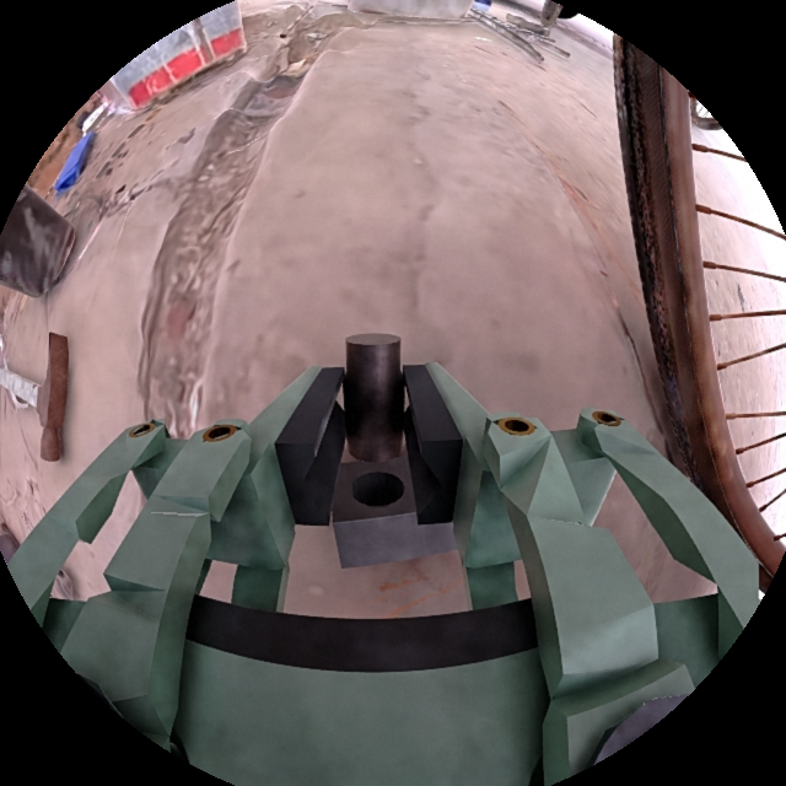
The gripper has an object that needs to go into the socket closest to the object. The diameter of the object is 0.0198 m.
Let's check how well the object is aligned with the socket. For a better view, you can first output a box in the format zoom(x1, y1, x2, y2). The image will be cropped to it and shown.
zoom(150, 290, 490, 630)
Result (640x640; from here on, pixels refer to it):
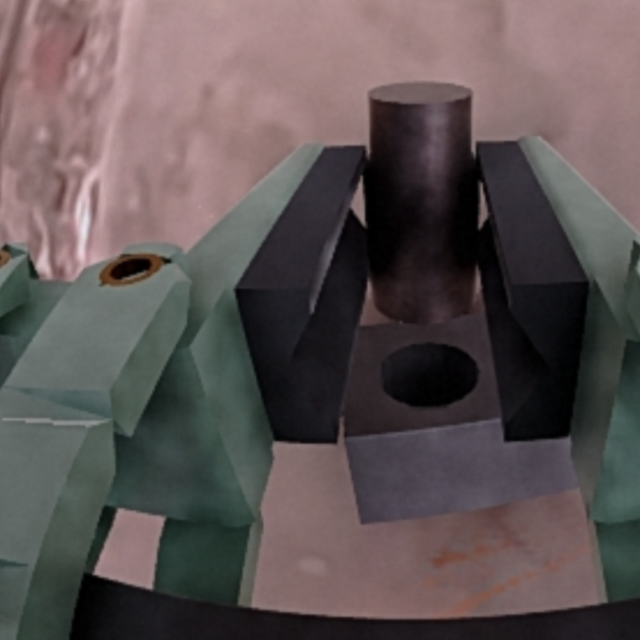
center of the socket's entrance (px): (428, 372)
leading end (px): (423, 293)
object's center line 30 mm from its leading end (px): (420, 139)
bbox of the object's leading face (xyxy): [370, 266, 477, 325]
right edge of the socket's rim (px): (479, 370)
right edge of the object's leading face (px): (477, 292)
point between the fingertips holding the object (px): (422, 203)
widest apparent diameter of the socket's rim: 102 px
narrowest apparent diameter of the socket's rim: 65 px
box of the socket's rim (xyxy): [377, 342, 479, 407]
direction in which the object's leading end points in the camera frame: [-0.01, 0.92, 0.38]
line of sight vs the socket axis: 50.1 degrees
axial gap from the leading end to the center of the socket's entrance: 27 mm
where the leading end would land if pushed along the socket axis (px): (427, 401)
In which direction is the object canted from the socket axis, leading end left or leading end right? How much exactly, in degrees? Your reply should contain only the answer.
left, 0.3 degrees
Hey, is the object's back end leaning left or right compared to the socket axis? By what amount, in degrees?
right, 0.3 degrees
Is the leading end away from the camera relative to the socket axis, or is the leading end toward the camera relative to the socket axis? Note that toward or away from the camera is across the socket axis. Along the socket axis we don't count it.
toward
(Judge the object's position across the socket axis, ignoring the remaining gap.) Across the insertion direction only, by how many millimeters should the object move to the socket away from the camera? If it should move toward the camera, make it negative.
+10 mm
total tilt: 1.3 degrees
